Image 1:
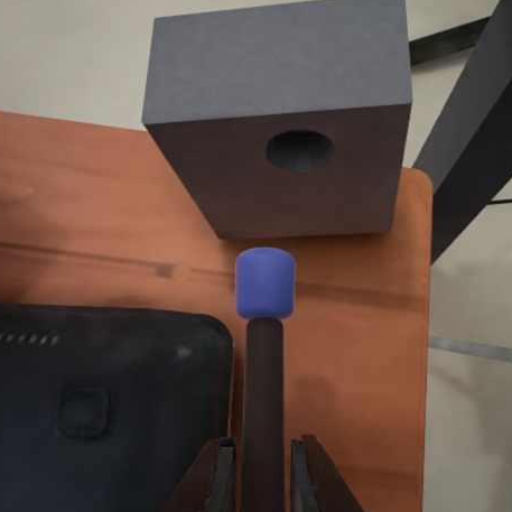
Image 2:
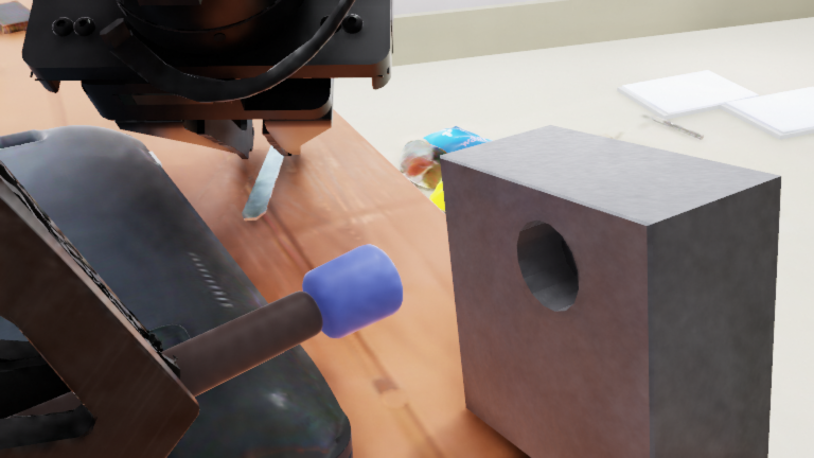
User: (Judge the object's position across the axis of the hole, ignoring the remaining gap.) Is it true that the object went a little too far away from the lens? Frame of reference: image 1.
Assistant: No

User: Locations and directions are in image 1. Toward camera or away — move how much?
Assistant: 4.5 mm away from the camera.

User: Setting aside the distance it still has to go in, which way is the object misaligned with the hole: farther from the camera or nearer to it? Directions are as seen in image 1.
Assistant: Nearer

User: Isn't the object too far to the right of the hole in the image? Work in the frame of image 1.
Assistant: No

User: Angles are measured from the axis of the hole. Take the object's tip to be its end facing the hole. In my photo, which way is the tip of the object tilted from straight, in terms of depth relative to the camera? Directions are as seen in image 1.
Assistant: Toward the camera

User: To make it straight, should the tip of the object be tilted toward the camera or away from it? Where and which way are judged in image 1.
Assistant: The tip should be tilted 7° away from the camera.

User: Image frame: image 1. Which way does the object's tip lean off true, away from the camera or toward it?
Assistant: Toward
